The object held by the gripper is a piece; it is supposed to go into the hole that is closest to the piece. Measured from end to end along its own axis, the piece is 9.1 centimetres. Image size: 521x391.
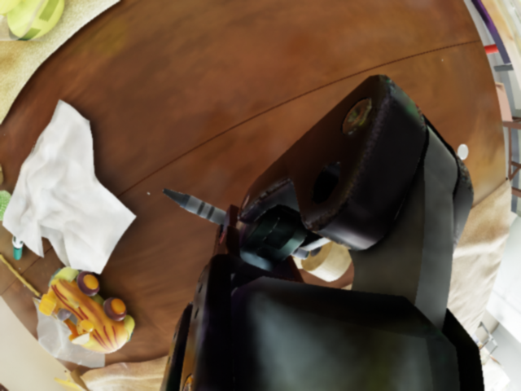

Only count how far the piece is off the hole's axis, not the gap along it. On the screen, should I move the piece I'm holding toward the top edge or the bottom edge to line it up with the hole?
top
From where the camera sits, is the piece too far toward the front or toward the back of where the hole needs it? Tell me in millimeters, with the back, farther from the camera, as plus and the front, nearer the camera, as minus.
-10.2 mm
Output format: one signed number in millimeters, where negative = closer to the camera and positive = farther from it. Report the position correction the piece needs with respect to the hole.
10.2
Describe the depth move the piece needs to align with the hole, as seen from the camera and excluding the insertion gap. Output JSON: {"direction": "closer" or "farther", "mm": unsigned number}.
{"direction": "farther", "mm": 10.2}
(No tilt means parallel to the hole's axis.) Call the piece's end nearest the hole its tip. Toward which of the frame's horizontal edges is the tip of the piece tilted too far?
Toward the top edge
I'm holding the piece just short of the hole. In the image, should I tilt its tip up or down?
Down
